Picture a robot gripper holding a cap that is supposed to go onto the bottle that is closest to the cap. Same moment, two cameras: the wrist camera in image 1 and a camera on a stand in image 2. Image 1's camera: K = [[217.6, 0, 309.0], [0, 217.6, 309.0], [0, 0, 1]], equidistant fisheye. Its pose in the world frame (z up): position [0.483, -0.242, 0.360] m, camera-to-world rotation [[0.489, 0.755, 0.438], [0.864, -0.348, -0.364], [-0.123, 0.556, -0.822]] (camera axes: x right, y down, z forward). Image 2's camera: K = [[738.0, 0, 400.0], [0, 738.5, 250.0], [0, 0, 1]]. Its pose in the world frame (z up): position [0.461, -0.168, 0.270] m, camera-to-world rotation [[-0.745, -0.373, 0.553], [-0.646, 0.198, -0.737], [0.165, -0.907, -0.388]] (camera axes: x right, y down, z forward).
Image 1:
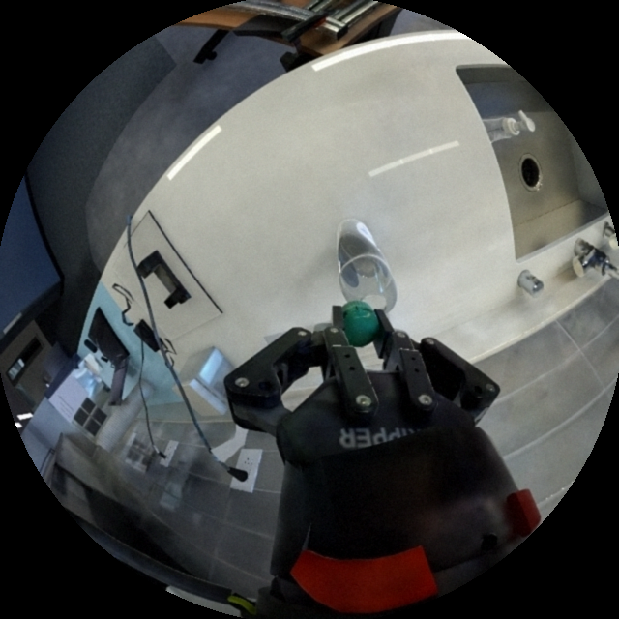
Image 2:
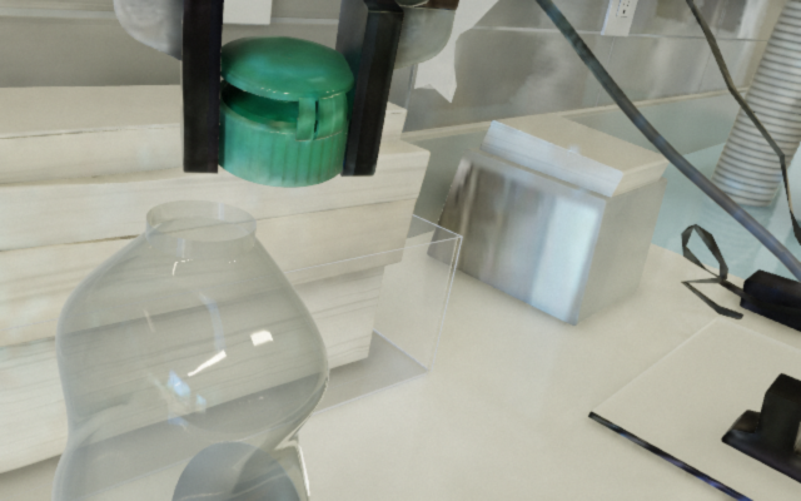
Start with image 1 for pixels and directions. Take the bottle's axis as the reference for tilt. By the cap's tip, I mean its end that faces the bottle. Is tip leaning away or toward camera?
away

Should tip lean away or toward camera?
toward

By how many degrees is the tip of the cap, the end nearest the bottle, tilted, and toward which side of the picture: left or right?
7° to the left

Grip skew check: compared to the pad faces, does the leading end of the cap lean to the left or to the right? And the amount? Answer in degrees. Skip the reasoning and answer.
0°
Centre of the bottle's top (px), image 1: (372, 303)
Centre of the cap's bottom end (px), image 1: (355, 318)
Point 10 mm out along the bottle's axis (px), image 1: (374, 310)
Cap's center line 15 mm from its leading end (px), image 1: (358, 326)
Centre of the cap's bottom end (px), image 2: (279, 151)
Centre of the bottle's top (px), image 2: (201, 237)
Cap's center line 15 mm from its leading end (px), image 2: (284, 87)
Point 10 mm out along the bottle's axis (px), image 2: (204, 194)
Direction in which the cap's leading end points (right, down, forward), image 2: [-0.17, 0.79, 0.58]
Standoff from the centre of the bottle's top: 0.0202 m
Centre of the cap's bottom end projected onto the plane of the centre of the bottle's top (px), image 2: (270, 235)
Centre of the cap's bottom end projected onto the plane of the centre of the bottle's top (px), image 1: (354, 304)

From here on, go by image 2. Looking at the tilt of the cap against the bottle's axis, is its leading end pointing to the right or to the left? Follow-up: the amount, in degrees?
1° right
